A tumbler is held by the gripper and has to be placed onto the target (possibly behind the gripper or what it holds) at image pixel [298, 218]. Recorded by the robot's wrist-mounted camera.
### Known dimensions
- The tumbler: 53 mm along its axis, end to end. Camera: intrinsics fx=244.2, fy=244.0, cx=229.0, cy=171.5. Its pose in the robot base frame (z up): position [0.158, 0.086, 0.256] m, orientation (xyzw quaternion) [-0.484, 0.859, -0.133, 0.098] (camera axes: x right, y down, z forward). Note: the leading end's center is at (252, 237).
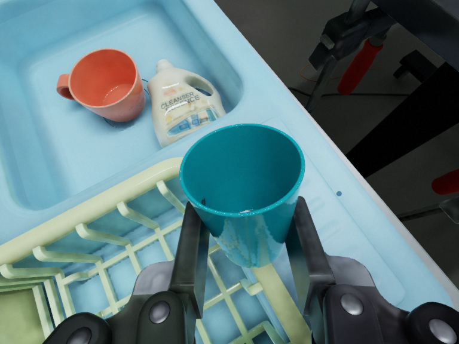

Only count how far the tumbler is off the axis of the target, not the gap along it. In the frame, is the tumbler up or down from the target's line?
It's down from the line in the frame.
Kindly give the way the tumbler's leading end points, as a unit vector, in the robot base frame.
[-0.39, 0.10, -0.92]
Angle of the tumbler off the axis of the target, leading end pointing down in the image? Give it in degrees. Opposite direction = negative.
23
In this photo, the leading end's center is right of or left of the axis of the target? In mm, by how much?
Left, 26 mm
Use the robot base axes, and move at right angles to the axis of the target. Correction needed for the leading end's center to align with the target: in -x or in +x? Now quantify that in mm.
-x, 4 mm
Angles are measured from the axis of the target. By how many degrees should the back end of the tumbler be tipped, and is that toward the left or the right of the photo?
6°, toward the right.
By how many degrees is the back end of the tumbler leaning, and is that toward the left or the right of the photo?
6°, toward the left.
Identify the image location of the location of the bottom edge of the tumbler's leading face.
(252, 269)
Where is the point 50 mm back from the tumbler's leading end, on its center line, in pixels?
(241, 168)
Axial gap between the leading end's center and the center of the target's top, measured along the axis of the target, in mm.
14 mm
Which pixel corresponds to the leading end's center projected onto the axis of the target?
(304, 214)
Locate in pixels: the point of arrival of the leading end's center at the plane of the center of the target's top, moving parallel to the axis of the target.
(251, 239)
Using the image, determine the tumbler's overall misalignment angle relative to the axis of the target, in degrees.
24°
